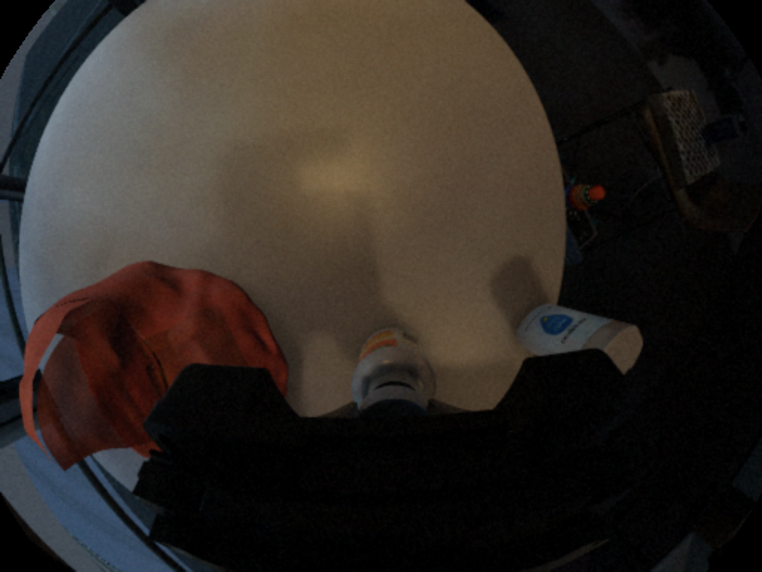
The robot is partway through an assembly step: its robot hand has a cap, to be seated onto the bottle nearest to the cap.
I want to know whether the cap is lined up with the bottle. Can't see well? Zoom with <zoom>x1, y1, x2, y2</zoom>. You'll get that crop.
<zoom>330, 350, 480, 500</zoom>
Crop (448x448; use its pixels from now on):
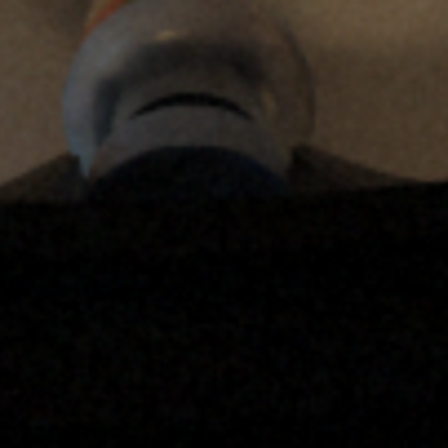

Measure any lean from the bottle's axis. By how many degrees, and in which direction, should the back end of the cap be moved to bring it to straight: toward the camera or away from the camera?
7°, toward the camera

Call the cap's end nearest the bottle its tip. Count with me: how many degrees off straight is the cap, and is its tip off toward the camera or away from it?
7 degrees, toward the camera.
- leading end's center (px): (189,189)
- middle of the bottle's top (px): (190,164)
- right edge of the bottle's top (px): (270,161)
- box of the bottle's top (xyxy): [110, 92, 270, 231]
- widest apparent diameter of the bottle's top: 160 px
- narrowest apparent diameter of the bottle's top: 137 px
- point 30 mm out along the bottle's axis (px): (192,244)
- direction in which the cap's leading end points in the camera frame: [0.03, -0.19, 0.98]
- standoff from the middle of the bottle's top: 5.8 mm
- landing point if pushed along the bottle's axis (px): (188,176)
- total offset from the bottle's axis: 2.5 mm
